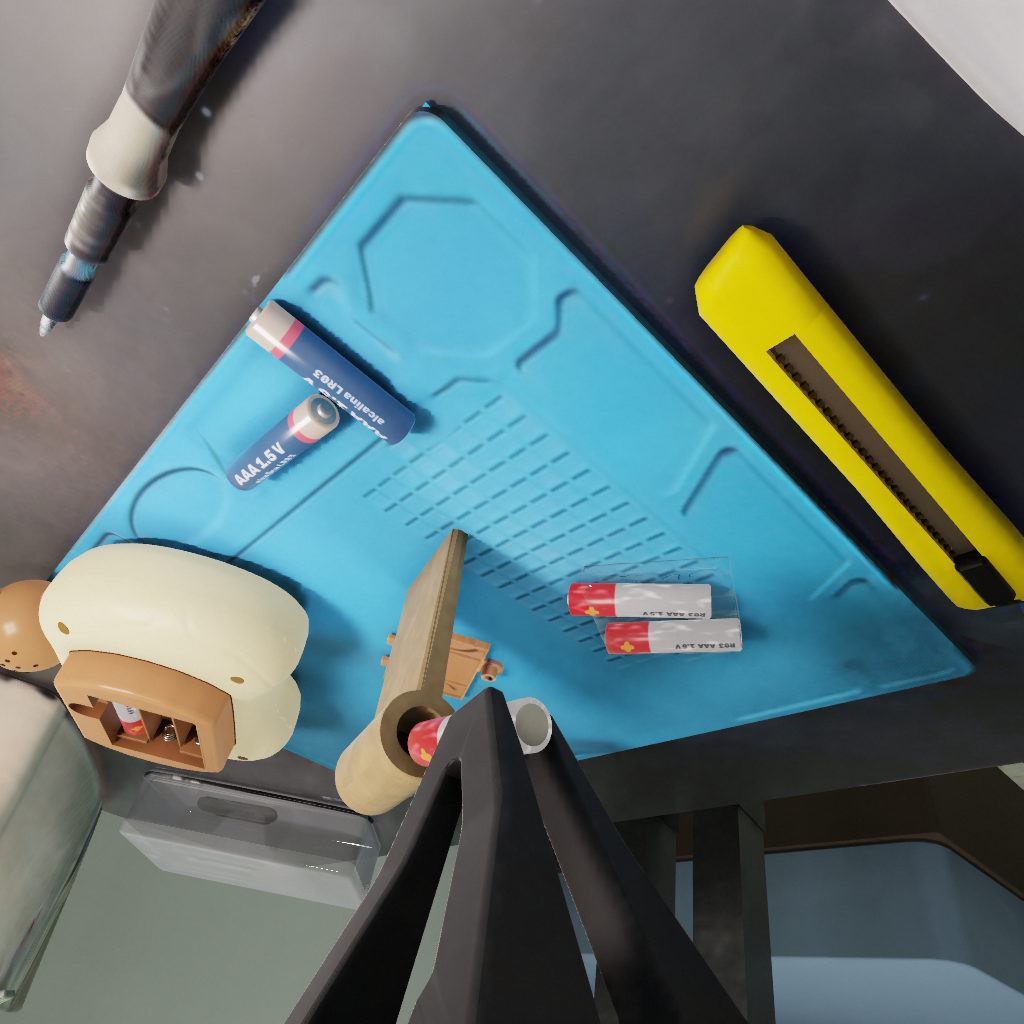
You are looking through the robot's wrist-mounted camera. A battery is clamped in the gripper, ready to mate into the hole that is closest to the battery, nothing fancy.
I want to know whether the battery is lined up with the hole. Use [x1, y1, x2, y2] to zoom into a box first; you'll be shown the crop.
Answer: [340, 670, 490, 820]
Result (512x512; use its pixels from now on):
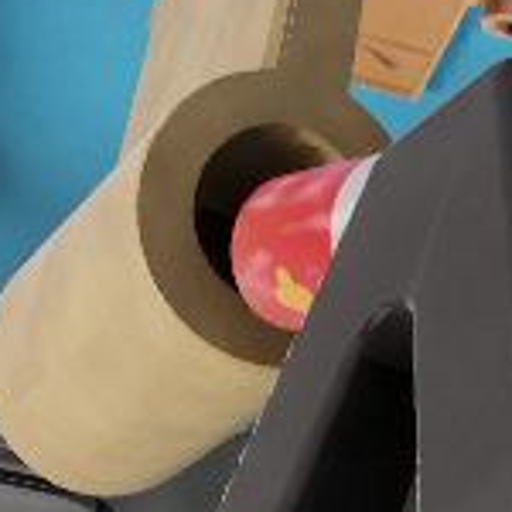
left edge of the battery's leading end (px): (222, 241)
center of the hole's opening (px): (280, 213)
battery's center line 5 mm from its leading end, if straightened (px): (311, 232)
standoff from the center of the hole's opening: 3.3 mm
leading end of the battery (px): (287, 252)
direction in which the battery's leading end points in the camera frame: [-0.57, 0.34, 0.75]

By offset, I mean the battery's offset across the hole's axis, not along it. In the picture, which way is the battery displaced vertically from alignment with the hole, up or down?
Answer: Down
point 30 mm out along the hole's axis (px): (443, 74)

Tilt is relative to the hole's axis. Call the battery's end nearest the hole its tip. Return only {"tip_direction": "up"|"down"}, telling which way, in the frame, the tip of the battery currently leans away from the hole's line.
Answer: {"tip_direction": "up"}

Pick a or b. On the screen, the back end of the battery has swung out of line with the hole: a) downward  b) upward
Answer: a
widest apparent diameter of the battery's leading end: 151 px
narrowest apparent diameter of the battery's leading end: 127 px
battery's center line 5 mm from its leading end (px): (321, 246)
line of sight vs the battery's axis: 28.5°
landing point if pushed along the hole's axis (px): (271, 265)
